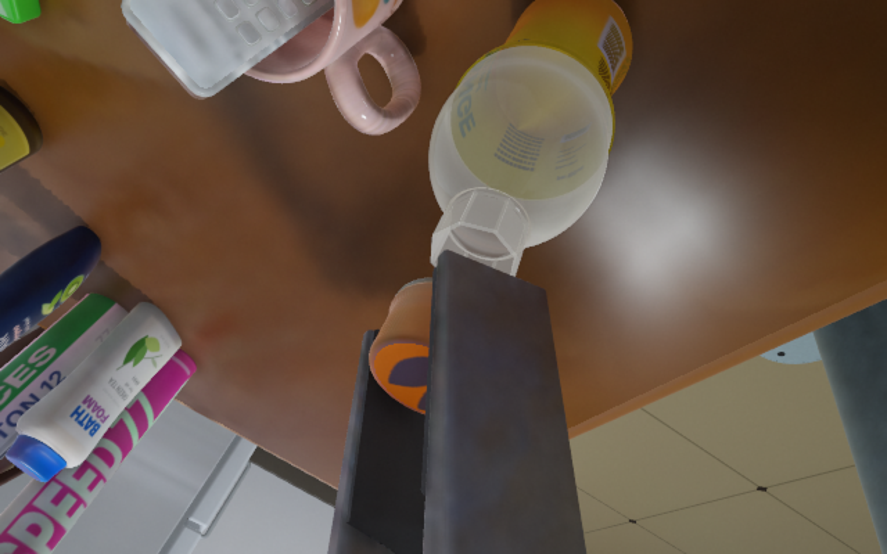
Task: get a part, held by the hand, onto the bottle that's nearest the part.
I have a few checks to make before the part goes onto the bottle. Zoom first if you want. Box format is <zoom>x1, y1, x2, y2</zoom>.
<zoom>310, 170, 590, 450</zoom>
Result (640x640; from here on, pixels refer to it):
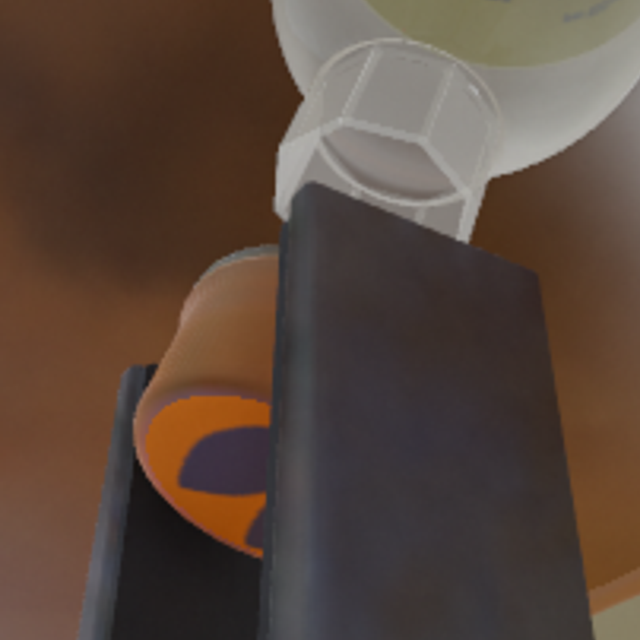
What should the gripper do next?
Tilt the part's rear end 3° to the right, pivoting on its leading end. Shift the part 2.0 mm nearer to the camera. Then guide it straight on.
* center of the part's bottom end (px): (322, 353)
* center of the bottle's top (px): (371, 205)
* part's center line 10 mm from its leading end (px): (293, 415)
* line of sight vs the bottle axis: 43°
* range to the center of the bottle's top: 15.5 cm
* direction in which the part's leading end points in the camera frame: [0.33, -0.64, 0.70]
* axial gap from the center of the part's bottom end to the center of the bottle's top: 24.8 mm
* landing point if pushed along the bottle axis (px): (374, 218)
